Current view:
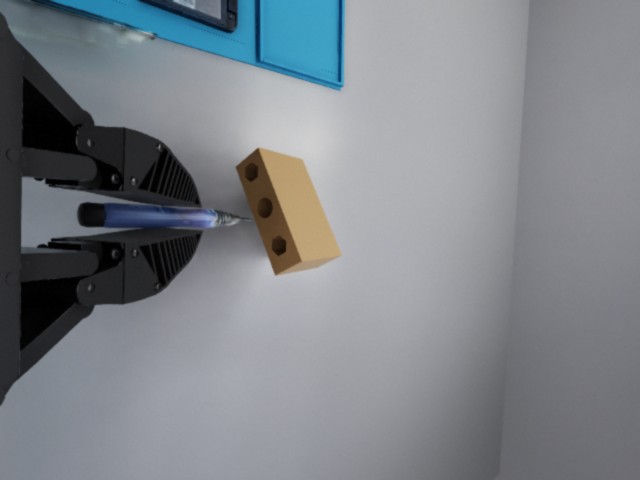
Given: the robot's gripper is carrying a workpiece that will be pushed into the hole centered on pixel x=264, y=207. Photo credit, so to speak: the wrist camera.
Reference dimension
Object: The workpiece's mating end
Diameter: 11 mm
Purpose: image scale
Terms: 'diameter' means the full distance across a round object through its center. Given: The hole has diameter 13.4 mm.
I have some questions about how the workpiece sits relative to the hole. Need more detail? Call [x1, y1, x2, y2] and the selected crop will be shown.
[170, 170, 280, 280]
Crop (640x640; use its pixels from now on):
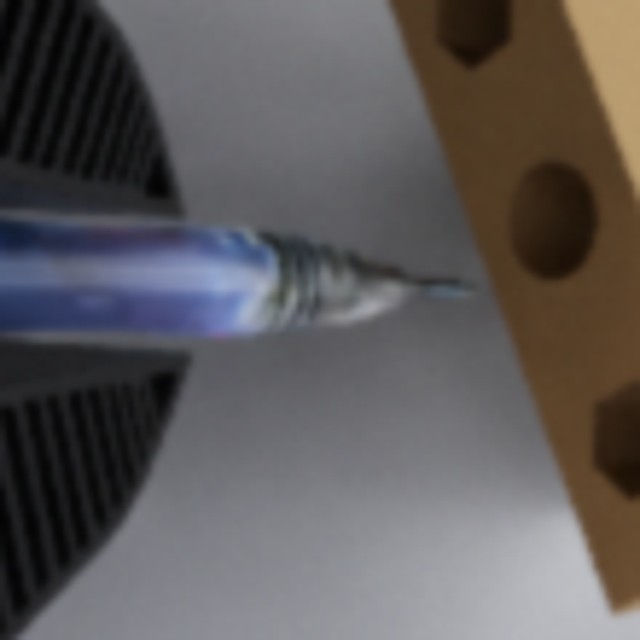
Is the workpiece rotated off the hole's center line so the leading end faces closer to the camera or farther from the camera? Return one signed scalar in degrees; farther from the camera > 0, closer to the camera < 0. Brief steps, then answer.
If it were straight, the workpiece would be seen about 45° from end-on
It's seen about 52° from end-on
Its back end leans 52 - 45 = 7° farther from the camera, so its leading end points closer to the camera
Answer: -7
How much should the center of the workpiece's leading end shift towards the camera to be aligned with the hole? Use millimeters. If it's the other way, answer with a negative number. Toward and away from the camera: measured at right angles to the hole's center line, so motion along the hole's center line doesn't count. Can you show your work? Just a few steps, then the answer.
Leading end at [474, 290], hole at [551, 220]
Gap along the axis ≈ 1.9 mm
Pushed straight in, it lands at [485, 290]
Its miss has a component of 64.0 px farther from the camera
Scale that way ≈ 6.45 px/mm
Offset = 64.0 / 6.45 = 9.9 mm
Answer: +9.9
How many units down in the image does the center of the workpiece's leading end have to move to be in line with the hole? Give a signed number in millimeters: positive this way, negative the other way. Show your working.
Leading end at [474, 290], hole at [551, 220]
Gap along the axis ≈ 1.9 mm
Pushed straight in, it lands at [485, 290]
Its miss has a component of 72.0 px down in the image
Scale that way ≈ 8.81 px/mm
Offset = 72.0 / 8.81 = 8.2 mm
Answer: -8.2
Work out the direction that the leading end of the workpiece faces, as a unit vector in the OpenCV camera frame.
[0.65, -0.02, 0.76]
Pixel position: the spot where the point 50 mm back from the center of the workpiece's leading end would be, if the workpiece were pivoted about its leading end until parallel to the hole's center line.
[86, 282]
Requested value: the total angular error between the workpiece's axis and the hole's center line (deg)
7°
